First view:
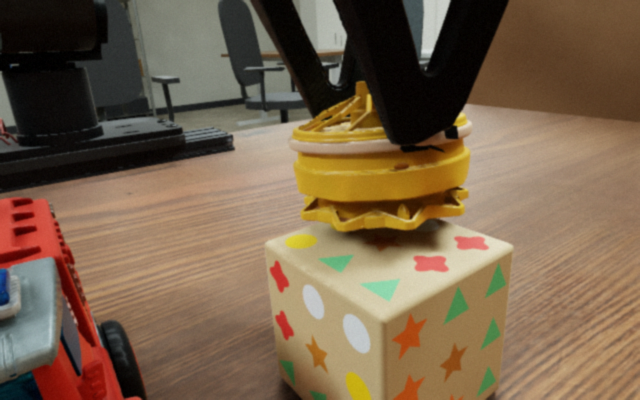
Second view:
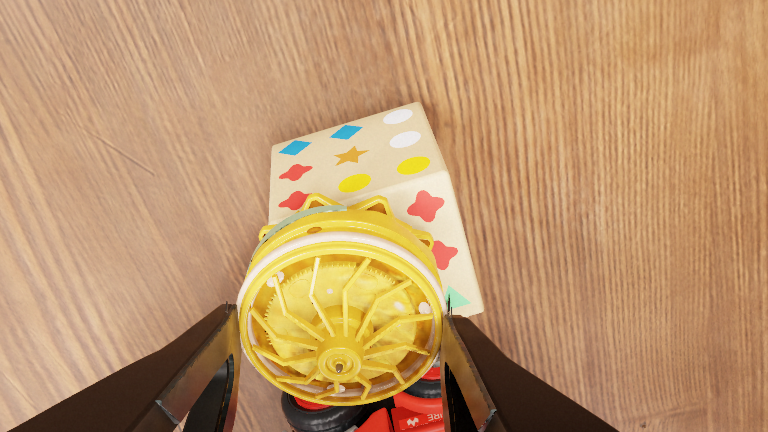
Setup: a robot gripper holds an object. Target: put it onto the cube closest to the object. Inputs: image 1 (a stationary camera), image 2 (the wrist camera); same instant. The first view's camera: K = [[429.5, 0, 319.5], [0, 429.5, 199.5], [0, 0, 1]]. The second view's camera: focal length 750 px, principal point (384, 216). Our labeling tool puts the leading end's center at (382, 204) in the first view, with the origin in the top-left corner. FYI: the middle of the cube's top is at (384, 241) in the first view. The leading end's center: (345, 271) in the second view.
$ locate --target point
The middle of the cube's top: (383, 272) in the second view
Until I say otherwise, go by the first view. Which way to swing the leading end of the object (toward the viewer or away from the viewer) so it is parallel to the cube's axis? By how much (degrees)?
5° away

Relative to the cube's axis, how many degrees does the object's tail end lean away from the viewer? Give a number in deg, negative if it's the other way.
5

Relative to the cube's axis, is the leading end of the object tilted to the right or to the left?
Right

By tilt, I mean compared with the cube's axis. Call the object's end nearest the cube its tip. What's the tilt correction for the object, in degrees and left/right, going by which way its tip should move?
4° left

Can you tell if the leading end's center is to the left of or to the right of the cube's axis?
Left

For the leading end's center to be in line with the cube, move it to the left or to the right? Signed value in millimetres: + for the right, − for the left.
1

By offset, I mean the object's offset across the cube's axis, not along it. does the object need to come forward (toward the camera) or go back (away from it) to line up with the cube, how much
forward, 12 mm
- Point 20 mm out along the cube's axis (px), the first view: (384, 172)
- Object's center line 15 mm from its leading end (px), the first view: (379, 155)
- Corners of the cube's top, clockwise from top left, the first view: (262, 239), (384, 197), (517, 243), (383, 318)
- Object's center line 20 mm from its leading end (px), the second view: (342, 319)
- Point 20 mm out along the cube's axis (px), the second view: (392, 316)
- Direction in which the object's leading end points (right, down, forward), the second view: [-0.01, -0.51, 0.86]
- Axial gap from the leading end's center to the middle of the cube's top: 6 mm
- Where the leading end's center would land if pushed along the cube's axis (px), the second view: (344, 258)
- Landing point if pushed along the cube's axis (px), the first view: (382, 223)

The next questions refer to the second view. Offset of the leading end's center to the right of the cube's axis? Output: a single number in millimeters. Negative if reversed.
-10

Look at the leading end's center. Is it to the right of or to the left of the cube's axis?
Left
